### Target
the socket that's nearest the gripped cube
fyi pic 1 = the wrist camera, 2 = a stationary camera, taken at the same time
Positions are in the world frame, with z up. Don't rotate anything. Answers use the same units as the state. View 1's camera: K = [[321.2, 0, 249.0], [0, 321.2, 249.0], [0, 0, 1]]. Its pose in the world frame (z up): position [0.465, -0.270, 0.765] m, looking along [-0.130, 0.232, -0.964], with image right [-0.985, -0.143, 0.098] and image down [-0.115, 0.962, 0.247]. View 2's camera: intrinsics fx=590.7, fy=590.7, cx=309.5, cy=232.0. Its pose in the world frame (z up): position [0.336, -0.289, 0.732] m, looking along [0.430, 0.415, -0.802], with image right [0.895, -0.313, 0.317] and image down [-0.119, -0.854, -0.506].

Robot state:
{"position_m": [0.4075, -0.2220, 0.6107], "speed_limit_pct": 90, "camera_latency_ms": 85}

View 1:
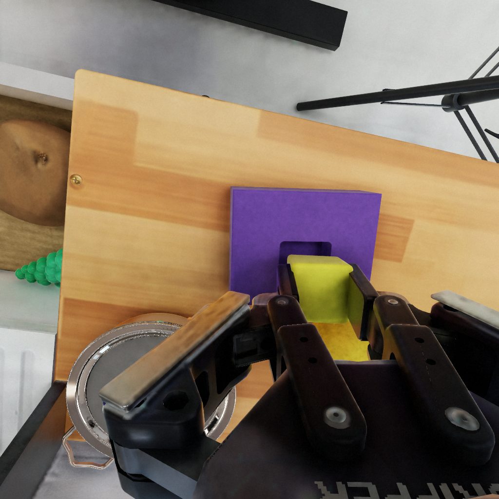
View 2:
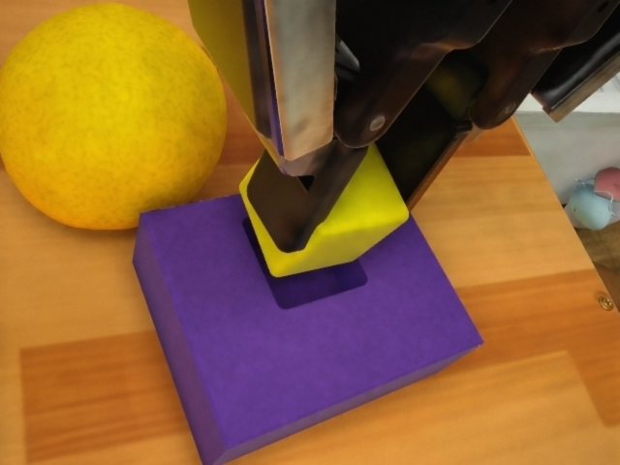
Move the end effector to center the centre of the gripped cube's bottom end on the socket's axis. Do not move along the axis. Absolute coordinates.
[0.4110, -0.2275, 0.6107]
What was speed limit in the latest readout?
90%
